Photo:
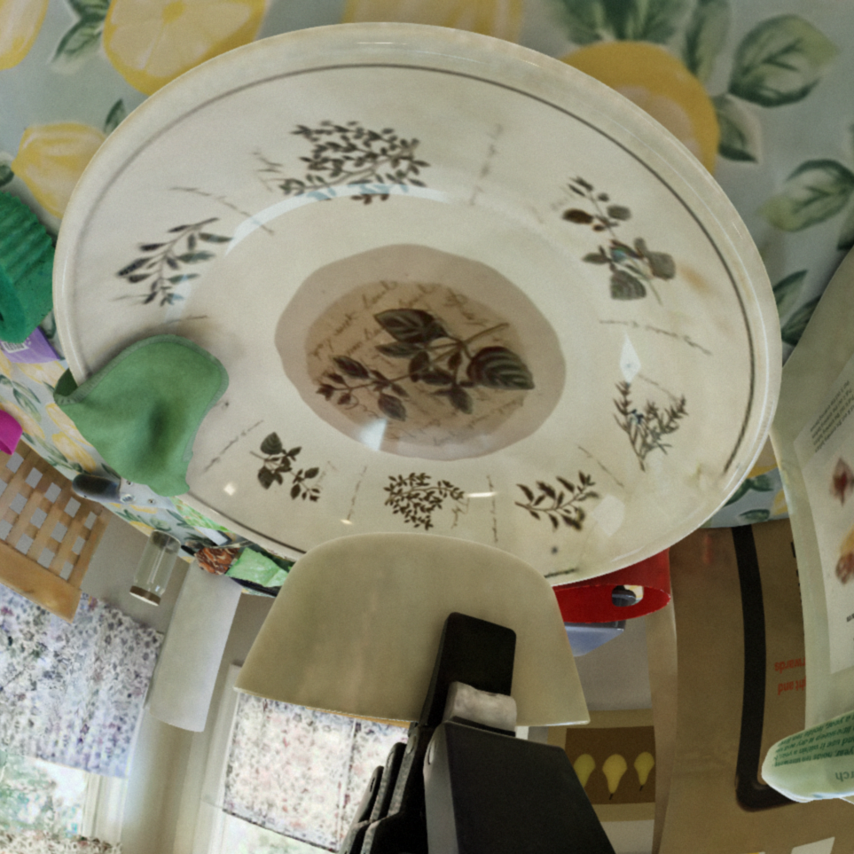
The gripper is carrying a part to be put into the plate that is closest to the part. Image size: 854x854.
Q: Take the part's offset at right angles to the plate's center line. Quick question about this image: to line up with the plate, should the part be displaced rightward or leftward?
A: It should be displaced leftward.

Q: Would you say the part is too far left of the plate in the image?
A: No

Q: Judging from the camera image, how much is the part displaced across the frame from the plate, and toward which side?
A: 31 mm toward the right

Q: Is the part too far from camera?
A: Yes

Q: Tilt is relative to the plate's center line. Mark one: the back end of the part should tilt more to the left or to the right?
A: left

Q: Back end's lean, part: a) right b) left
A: a
